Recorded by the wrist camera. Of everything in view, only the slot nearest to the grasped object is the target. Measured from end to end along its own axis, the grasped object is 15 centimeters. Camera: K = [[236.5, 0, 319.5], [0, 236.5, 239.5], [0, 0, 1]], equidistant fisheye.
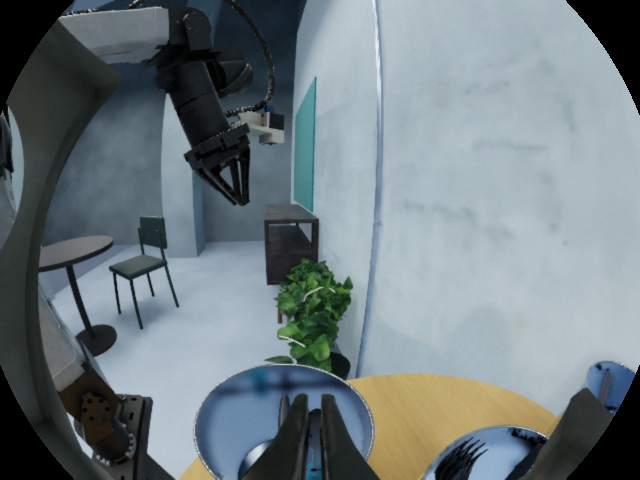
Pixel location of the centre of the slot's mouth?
[317, 468]
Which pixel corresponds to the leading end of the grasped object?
[319, 467]
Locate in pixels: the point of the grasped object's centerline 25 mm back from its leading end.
[319, 463]
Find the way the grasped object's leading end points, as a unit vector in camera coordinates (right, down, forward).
[0.00, 0.91, 0.42]
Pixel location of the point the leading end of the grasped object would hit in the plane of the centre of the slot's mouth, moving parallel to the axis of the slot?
[319, 468]
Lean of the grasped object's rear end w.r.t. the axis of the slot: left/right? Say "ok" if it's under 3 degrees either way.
ok
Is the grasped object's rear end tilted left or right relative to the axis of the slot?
Left
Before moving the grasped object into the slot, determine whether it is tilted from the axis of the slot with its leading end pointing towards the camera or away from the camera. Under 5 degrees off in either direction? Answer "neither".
Away
